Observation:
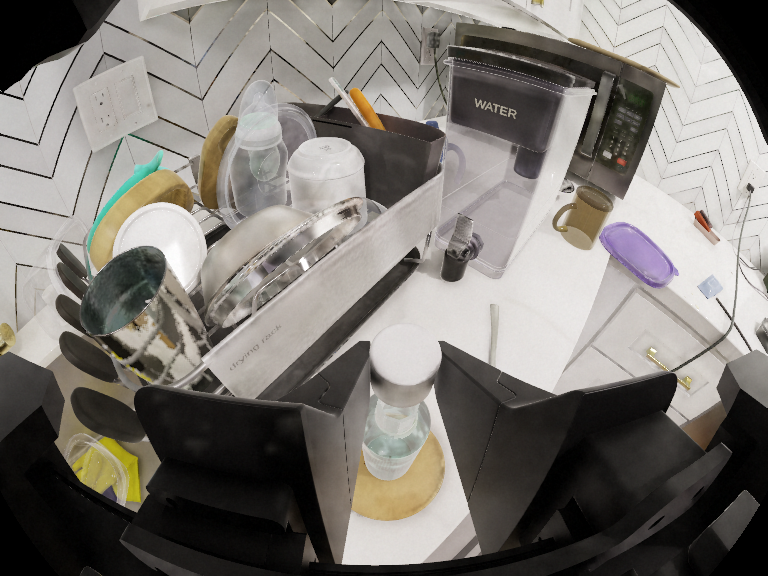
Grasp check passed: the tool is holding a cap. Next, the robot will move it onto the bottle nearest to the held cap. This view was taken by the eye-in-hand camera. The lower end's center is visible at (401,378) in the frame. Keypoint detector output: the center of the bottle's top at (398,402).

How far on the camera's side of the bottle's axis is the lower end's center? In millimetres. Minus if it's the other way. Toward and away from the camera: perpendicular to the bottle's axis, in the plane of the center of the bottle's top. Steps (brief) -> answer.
Lower end at (401,378), bottle at (398,402)
Gap along the axis ≈ 17.1 mm
Pushed straight on, it lands at (398,395)
Its miss has a component of 6.7 px farther from the camera
Scale that way ≈ 2.21 px/mm
Offset = 6.7 / 2.21 = 3.0 mm
Answer: -3.0

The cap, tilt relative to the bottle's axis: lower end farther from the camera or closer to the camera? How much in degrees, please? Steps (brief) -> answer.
Lower end at (401,378)
20 mm back along its center line: (405,352)
If it were straight, that would be at (406,351)
The difference has a component of 1.3 px closer to the camera
At about 2.77 px/mm, that's 1.3 / 2.77 = 0.5 mm
Its top leans asin(0.5 / 20) = 1° that way, so its lower end points farther from the camera
Answer: 1° farther
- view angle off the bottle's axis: 21°
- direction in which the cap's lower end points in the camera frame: [-0.01, 0.66, 0.75]
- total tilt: 1°
